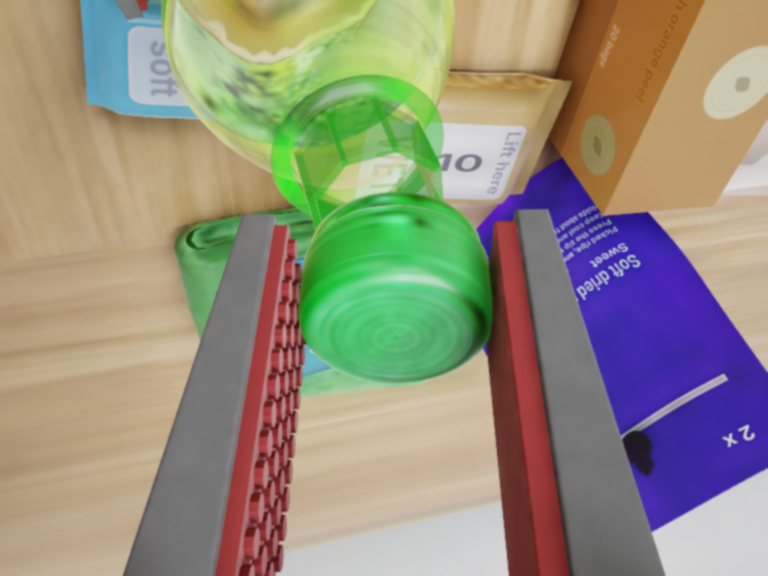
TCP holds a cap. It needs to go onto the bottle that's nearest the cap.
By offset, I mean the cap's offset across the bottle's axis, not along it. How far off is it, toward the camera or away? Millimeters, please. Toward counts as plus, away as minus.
-3.2 mm

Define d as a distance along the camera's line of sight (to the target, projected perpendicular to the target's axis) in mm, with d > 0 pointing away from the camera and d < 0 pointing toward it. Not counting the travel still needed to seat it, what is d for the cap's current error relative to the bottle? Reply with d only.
3.2

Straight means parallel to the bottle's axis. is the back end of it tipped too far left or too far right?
left

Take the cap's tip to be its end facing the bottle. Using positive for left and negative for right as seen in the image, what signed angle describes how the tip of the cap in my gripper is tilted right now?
-15°
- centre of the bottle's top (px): [378, 204]
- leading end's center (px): [395, 254]
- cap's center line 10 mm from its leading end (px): [395, 301]
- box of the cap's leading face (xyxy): [311, 190, 481, 307]
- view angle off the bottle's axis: 44 degrees
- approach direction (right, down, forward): [-0.26, -0.73, 0.64]
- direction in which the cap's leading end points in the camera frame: [0.01, -0.76, 0.64]
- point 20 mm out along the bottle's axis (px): [411, 290]
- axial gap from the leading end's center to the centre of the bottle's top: 9.0 mm
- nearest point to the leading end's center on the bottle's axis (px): [392, 241]
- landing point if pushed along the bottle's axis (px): [382, 218]
